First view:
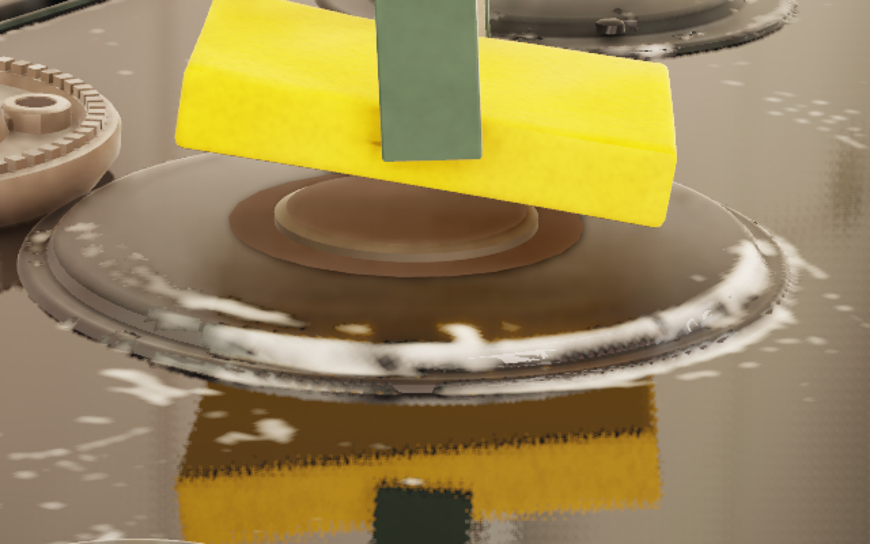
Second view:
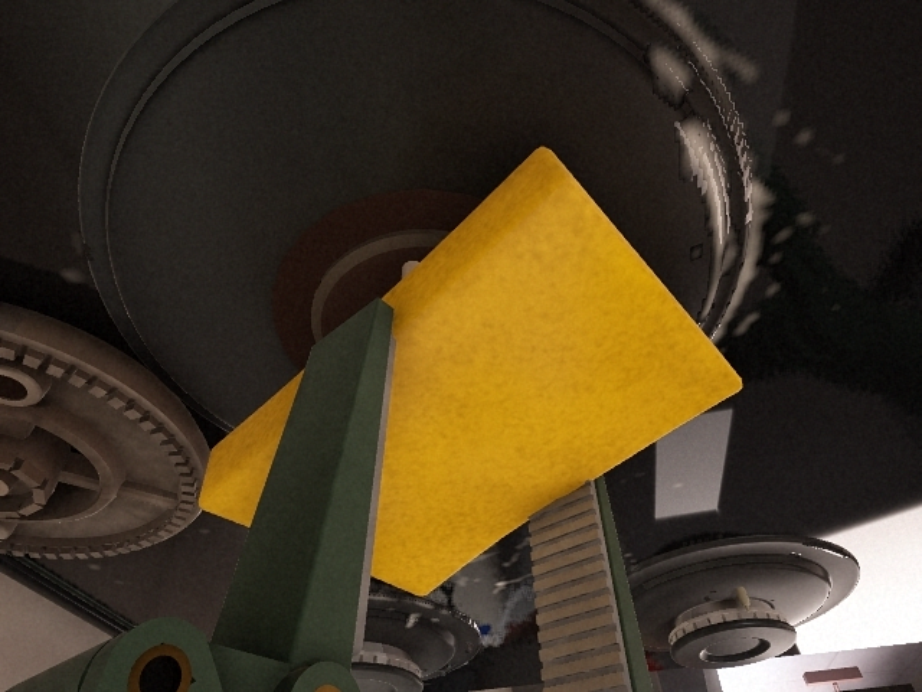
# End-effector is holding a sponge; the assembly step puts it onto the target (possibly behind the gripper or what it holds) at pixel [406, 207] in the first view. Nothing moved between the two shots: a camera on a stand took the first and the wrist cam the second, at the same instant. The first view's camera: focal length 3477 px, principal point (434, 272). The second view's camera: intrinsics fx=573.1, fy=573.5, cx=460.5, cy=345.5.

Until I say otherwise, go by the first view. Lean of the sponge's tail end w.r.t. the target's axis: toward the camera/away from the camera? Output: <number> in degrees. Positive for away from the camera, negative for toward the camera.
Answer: -0.9
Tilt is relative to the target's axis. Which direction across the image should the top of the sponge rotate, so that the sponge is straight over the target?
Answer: Left
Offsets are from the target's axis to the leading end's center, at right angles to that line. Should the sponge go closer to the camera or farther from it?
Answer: Farther
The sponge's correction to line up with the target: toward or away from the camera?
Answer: Away
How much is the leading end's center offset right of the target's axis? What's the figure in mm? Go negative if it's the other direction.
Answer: 4.3
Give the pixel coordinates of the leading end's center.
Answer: (425, 142)
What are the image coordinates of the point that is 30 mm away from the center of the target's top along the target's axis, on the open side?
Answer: (408, 92)
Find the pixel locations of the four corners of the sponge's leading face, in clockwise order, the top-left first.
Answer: (207, 60), (654, 135), (661, 231), (173, 149)
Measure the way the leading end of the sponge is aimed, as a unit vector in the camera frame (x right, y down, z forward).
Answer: [-0.16, 0.93, 0.32]
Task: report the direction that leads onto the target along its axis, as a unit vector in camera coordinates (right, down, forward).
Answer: [-0.02, 0.95, 0.31]
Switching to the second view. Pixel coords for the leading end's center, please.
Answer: (463, 393)
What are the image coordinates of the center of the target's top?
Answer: (424, 333)
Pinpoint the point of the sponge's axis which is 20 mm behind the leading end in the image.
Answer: (475, 447)
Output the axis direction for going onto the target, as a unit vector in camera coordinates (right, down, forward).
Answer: [-0.04, -0.69, 0.73]
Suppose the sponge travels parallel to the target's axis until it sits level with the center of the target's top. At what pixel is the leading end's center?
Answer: (460, 343)
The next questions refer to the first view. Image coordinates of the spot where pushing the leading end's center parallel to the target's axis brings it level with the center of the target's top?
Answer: (423, 220)
